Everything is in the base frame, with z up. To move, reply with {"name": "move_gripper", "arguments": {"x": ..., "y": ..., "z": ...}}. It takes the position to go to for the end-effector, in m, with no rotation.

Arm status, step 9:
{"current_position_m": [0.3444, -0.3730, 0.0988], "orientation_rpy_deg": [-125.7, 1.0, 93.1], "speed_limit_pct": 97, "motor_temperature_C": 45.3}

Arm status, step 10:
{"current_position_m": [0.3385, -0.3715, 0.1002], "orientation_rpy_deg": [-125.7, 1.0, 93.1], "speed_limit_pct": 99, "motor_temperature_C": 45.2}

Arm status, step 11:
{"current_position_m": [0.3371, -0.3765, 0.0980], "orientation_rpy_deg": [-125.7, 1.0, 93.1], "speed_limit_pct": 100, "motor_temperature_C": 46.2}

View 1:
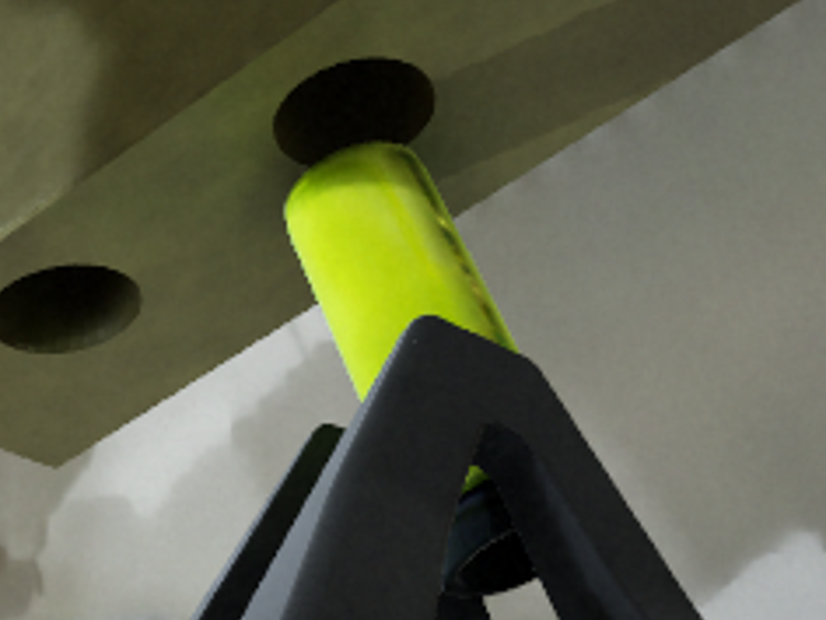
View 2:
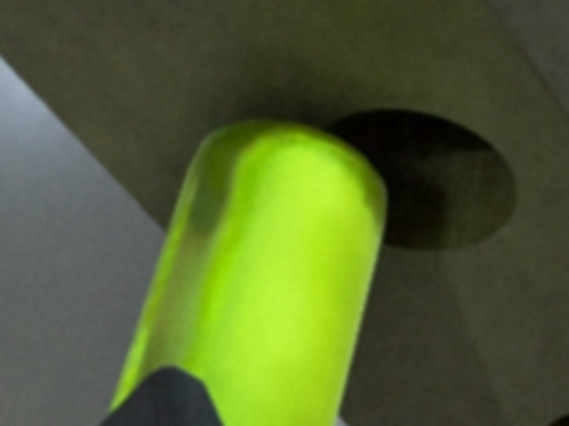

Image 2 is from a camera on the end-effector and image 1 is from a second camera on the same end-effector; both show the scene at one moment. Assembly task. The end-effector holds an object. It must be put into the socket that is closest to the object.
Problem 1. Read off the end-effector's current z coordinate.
0.0980 m

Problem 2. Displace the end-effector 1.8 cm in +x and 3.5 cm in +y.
{"name": "move_gripper", "arguments": {"x": 0.3551, "y": -0.3415, "z": 0.0980}}
